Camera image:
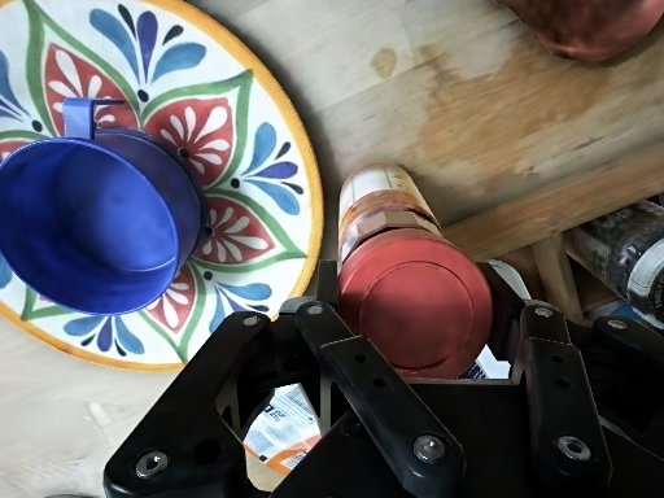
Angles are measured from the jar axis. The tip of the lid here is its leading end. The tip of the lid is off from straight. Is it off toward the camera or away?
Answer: away
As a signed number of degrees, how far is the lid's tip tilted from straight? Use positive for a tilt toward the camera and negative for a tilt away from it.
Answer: -13°
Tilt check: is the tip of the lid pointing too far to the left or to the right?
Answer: left
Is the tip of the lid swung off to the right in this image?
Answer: No.
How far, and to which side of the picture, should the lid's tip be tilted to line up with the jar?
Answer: 5° to the right
